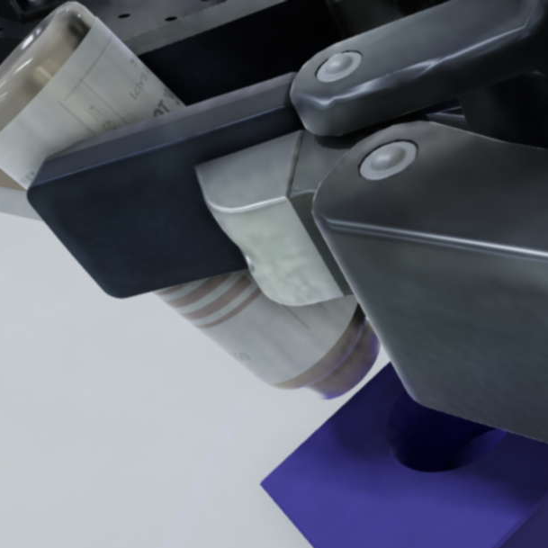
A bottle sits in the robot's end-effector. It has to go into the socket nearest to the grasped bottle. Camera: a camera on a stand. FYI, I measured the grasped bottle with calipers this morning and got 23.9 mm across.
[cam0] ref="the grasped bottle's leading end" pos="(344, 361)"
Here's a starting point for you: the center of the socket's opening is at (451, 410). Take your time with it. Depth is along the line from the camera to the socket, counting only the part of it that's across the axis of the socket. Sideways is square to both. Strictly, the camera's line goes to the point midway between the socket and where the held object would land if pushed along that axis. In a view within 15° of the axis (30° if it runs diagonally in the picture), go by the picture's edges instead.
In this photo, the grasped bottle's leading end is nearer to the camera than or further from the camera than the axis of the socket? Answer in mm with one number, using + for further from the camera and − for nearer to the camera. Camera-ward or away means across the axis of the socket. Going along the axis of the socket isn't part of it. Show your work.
Leading end at (344, 361), socket at (451, 410)
Gap along the axis ≈ 11.0 mm
Pushed straight in, it lands at (373, 400)
Its miss has a component of 53.3 px further from the camera
Scale that way ≈ 3.78 px/mm
Offset = 53.3 / 3.78 = 14.1 mm
=> 14.1
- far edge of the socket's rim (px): (422, 373)
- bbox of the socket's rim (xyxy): [386, 355, 522, 472]
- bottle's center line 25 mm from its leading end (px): (246, 272)
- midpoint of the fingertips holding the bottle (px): (105, 172)
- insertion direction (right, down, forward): [0.50, 0.66, 0.57]
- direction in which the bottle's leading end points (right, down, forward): [0.64, 0.58, 0.51]
